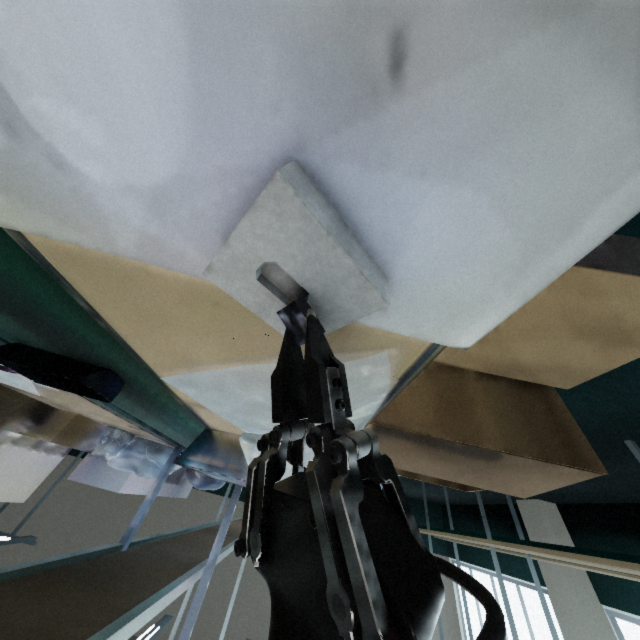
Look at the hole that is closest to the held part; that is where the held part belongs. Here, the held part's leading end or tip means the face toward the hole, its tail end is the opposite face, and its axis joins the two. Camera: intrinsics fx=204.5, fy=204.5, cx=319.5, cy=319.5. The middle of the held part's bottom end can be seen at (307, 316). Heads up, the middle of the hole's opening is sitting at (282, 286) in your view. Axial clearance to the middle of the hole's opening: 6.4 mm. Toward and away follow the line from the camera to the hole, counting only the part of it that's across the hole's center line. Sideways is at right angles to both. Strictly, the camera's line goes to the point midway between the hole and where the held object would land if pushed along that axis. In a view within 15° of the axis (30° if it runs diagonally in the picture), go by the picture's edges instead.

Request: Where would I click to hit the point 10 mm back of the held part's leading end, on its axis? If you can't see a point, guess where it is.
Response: (299, 323)
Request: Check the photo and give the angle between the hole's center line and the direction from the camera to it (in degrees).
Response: 42 degrees
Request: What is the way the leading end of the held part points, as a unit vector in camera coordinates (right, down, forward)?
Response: [0.50, -0.42, 0.76]
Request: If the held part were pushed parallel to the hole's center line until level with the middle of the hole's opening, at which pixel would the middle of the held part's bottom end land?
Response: (309, 310)
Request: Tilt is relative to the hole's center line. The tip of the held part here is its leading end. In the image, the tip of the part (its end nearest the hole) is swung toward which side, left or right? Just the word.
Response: right
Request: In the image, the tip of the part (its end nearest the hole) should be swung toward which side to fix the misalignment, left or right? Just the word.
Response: left
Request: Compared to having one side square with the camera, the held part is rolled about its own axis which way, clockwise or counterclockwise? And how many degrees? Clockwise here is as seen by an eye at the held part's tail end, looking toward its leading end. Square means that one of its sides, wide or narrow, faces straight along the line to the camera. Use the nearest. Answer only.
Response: Clockwise, 7 degrees
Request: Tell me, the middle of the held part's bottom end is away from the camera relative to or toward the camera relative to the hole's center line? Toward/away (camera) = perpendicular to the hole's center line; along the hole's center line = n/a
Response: Away
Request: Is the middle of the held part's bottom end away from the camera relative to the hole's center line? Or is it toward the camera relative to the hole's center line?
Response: Away
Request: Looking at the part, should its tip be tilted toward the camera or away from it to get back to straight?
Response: toward
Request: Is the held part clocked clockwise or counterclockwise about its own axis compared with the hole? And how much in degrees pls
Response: 0 degrees
